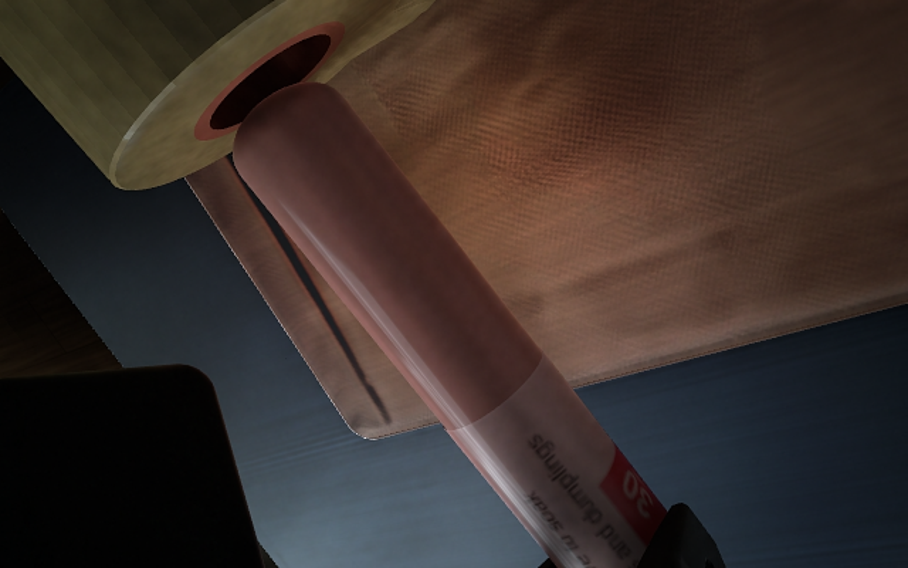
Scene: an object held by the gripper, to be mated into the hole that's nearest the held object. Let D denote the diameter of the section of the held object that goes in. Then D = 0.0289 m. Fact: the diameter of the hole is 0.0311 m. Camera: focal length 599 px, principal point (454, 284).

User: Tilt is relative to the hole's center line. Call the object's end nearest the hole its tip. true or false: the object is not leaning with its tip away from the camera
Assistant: false

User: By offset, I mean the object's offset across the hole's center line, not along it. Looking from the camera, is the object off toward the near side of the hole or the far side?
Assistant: Far side

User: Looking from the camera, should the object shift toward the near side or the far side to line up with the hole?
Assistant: Near side

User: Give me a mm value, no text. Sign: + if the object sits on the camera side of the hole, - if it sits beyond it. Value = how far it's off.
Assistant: -8

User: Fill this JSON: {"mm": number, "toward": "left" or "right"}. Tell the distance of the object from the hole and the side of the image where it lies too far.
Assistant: {"mm": 4, "toward": "left"}

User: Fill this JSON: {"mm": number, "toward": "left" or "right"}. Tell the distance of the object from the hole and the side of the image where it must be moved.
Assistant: {"mm": 4, "toward": "right"}
